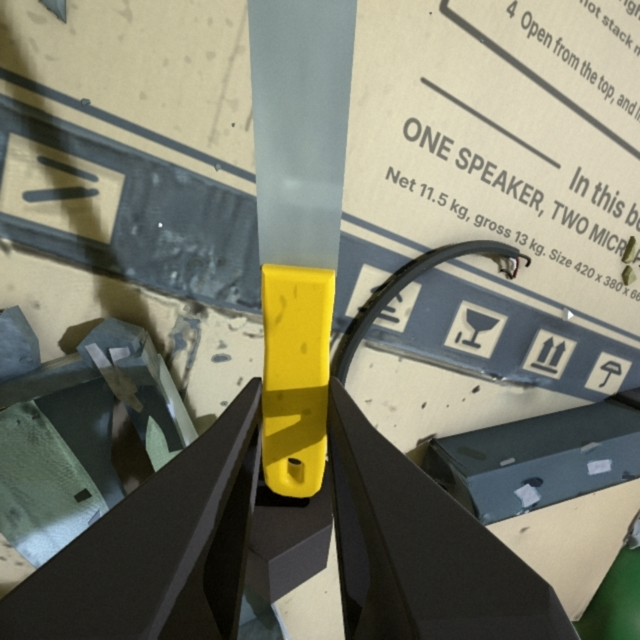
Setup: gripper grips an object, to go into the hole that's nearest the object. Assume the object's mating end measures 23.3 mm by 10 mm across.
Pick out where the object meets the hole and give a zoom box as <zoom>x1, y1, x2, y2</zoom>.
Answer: <zoom>170, 330, 380, 540</zoom>
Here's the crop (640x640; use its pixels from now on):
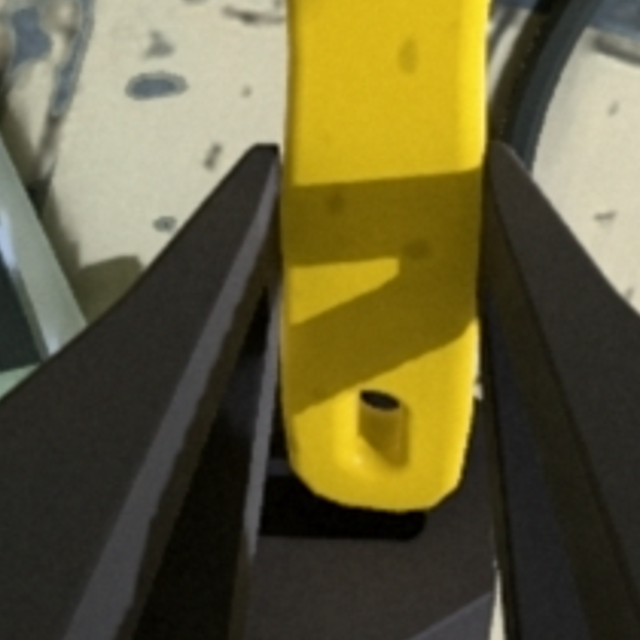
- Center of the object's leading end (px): (376, 479)
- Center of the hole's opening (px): (326, 483)
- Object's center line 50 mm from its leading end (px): (384, 221)
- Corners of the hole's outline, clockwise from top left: (233, 429), (429, 436), (427, 542), (211, 535)
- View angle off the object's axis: 31.1°
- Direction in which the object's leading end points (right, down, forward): [-0.06, 0.85, 0.52]
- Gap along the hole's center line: 0.4 mm
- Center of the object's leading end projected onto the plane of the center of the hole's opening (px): (376, 481)
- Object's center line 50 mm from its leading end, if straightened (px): (383, 224)
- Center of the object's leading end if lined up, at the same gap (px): (326, 481)
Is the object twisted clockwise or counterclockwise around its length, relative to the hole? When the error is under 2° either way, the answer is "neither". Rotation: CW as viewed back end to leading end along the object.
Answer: Clockwise
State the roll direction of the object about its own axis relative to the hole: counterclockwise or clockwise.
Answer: Clockwise
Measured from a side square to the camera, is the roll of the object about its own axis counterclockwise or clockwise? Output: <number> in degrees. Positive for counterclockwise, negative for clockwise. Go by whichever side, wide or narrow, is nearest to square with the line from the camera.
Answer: -7.8
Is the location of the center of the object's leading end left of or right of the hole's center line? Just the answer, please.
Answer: Right
